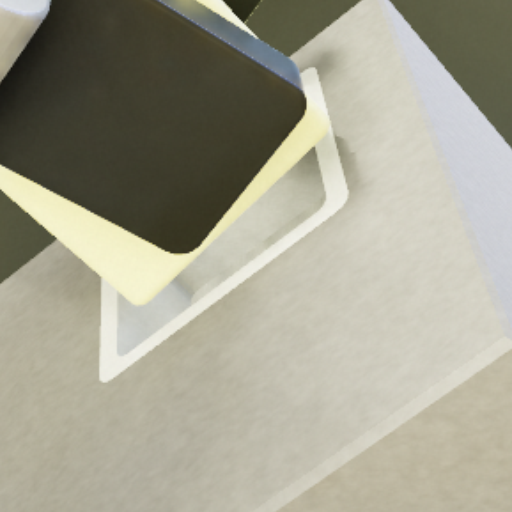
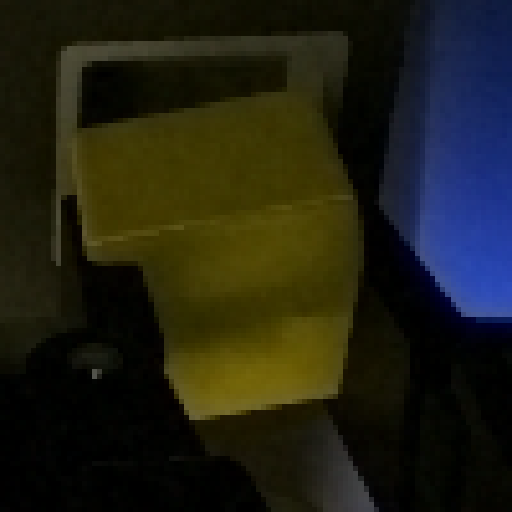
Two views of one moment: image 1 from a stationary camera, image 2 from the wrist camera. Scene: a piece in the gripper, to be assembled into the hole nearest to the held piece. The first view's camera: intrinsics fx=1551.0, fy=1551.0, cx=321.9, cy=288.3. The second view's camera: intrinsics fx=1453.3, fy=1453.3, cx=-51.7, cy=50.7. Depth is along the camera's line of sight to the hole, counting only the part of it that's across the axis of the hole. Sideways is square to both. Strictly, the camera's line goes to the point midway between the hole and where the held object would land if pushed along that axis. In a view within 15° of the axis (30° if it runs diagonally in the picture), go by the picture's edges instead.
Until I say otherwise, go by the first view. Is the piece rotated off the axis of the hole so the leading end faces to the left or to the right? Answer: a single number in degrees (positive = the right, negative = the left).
2

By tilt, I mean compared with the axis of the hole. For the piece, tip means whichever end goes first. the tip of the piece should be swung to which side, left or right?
left

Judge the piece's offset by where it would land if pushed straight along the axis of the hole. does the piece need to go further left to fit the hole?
yes

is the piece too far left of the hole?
no

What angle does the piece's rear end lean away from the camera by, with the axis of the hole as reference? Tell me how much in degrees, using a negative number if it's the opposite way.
-3

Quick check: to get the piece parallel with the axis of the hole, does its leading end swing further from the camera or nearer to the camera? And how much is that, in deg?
3° nearer

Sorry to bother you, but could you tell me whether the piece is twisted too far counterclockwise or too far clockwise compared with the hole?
Counterclockwise

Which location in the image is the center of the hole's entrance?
(213, 215)

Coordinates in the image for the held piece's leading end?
(206, 171)

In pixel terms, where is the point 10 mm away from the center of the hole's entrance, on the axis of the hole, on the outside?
(152, 154)

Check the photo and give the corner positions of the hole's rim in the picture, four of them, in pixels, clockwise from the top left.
(117, 226), (300, 84), (328, 203), (116, 361)

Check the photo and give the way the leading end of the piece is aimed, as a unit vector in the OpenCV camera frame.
[0.62, 0.59, 0.52]

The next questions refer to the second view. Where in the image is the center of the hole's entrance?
(196, 155)

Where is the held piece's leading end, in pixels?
(204, 197)

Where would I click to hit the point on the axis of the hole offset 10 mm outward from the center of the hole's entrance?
(214, 206)

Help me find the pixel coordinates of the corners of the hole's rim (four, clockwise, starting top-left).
(80, 62), (328, 50), (301, 241), (73, 253)

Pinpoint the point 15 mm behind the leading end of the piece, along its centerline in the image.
(225, 280)

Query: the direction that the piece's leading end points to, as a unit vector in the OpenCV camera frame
[-0.01, -0.51, 0.86]

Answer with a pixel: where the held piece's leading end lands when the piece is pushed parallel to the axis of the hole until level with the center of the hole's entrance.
(196, 175)

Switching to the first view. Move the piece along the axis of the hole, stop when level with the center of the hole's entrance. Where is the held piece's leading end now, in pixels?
(233, 199)
